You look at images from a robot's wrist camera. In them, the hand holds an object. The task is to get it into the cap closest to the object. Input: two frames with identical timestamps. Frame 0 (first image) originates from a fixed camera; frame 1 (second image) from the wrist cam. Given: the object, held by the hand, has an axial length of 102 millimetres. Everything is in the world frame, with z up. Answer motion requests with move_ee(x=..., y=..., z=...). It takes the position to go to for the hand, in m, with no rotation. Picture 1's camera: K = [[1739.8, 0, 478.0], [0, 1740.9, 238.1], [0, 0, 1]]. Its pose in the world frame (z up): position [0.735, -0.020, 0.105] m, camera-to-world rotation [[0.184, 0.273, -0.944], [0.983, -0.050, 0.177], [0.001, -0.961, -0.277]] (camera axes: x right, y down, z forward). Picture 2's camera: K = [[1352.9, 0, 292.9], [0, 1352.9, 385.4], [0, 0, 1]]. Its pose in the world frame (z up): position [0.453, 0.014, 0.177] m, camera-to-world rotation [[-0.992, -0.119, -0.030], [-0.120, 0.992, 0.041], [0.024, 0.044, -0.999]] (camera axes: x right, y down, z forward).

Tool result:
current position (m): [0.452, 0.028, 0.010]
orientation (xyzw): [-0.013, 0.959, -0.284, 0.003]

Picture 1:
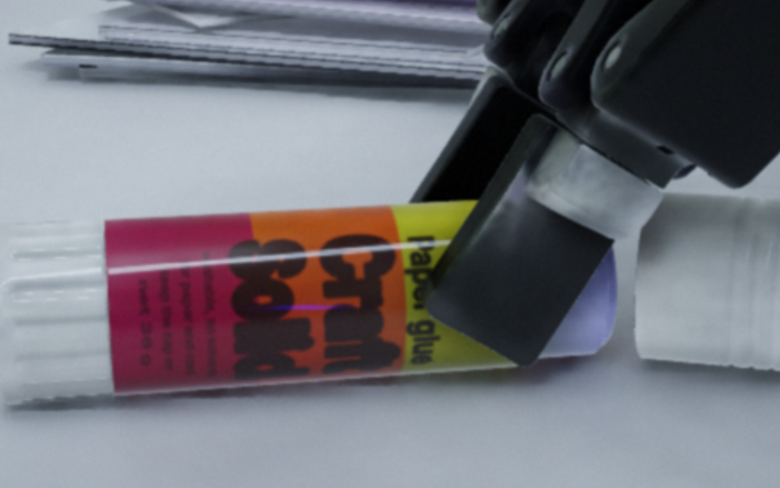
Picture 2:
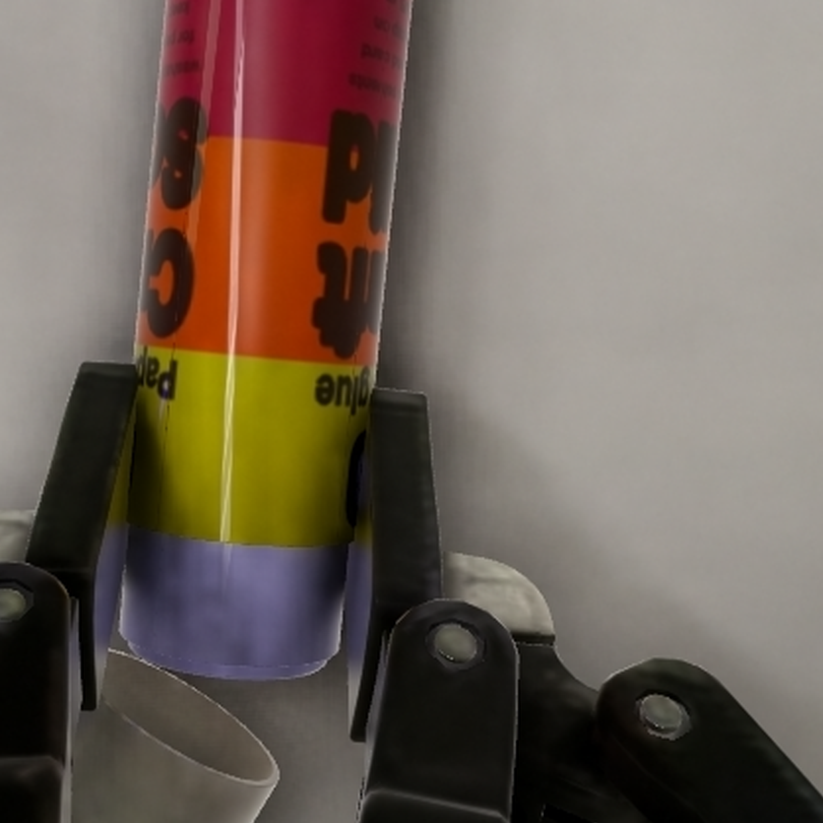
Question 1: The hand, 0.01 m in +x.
move_ee(x=0.462, y=0.028, z=0.010)
